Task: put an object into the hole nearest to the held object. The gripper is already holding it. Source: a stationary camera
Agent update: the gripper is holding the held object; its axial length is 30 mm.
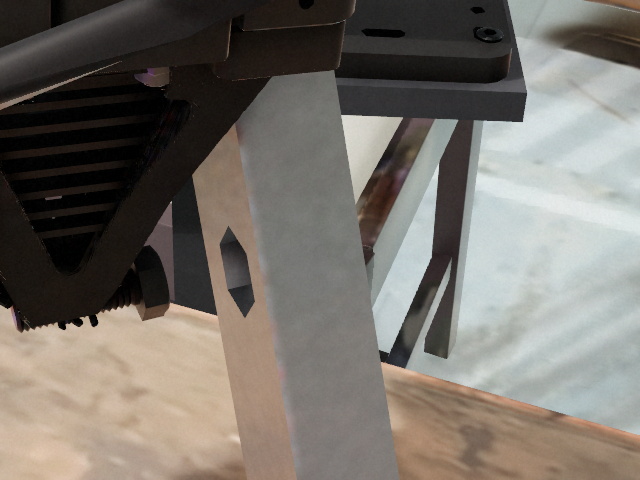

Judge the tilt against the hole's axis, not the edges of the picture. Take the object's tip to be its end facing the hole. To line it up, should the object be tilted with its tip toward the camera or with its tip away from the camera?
Tilt it 2° with its tip away from the camera.

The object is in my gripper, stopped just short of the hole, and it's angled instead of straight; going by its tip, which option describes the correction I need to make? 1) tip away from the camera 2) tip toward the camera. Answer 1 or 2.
1

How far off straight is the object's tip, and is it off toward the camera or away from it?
2°, toward the camera

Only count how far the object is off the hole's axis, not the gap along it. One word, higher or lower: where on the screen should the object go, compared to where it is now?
lower

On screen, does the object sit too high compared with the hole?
Yes

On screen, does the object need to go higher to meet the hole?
No
